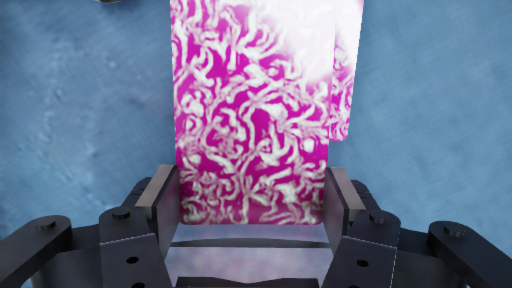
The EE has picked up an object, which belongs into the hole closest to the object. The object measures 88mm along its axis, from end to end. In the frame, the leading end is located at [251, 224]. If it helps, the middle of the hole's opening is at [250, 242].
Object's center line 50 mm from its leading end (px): [252, 97]
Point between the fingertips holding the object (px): [251, 191]
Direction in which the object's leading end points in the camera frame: [-0.01, 0.97, 0.24]
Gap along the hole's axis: 5.4 mm
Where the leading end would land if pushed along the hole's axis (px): [251, 236]
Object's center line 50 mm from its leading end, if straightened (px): [252, 100]
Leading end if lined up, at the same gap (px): [250, 230]
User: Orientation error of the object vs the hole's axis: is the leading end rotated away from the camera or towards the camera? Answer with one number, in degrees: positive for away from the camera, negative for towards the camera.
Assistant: -6
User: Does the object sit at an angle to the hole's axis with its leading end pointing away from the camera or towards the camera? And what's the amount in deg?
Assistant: Towards, 6°
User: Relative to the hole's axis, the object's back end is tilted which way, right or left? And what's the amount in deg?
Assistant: 0°
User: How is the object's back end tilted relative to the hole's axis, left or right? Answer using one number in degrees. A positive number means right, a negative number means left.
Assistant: 0
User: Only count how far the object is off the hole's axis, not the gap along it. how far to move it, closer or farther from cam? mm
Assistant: closer, 4.4 mm
